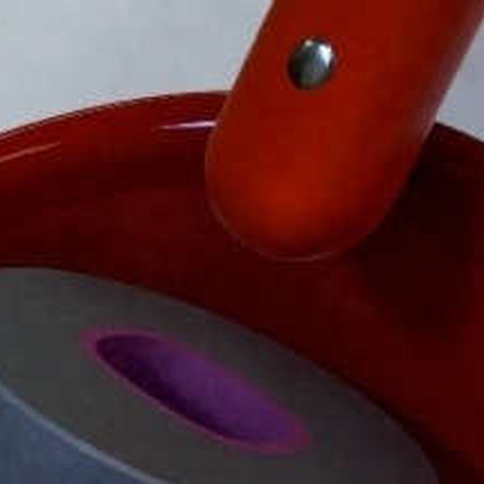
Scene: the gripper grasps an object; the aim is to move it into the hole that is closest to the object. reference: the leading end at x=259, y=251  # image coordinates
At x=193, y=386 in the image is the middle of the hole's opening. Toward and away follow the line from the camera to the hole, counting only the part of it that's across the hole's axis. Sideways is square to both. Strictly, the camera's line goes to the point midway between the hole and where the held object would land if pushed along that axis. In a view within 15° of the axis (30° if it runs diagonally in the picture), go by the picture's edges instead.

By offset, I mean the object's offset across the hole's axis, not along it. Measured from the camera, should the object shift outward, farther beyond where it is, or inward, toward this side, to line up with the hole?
Inward
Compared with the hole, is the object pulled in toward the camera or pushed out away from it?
Pushed out
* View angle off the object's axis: 76°
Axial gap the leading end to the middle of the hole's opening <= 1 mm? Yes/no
No
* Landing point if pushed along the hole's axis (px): x=196, y=381
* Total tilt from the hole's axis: 1°
